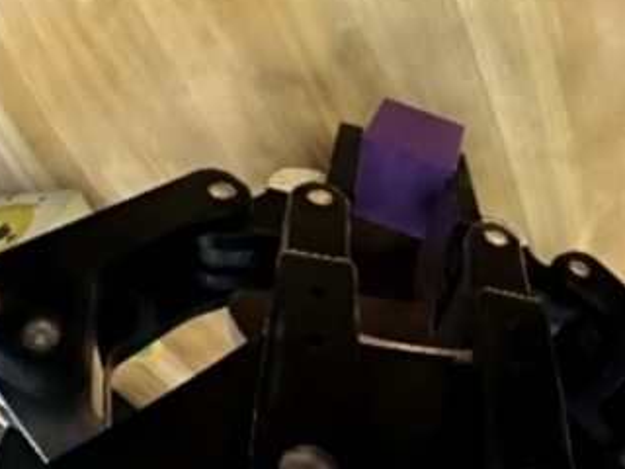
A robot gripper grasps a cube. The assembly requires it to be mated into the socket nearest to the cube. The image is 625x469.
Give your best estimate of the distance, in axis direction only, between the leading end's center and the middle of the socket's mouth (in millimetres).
14

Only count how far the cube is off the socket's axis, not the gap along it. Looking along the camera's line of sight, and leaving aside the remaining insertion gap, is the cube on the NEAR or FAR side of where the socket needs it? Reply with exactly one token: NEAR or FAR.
FAR

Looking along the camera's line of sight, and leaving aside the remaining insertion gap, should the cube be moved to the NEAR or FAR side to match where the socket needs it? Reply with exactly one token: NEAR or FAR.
NEAR

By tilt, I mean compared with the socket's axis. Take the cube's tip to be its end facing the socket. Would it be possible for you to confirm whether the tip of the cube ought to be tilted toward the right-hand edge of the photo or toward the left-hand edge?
It ought to be tilted toward the right-hand edge.

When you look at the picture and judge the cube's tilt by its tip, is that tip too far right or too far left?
The tip is too far left.

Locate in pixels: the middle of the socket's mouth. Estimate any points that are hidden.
(377, 262)

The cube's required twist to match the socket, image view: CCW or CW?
CCW

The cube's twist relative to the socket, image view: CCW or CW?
CW

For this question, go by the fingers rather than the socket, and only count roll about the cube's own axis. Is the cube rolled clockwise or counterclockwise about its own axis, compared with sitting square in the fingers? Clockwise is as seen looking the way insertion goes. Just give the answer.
Clockwise

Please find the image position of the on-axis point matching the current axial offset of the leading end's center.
(384, 228)

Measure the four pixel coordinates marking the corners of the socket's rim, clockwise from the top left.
(336, 225), (422, 235), (424, 302), (326, 291)

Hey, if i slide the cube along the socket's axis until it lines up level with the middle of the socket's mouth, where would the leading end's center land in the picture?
(386, 233)
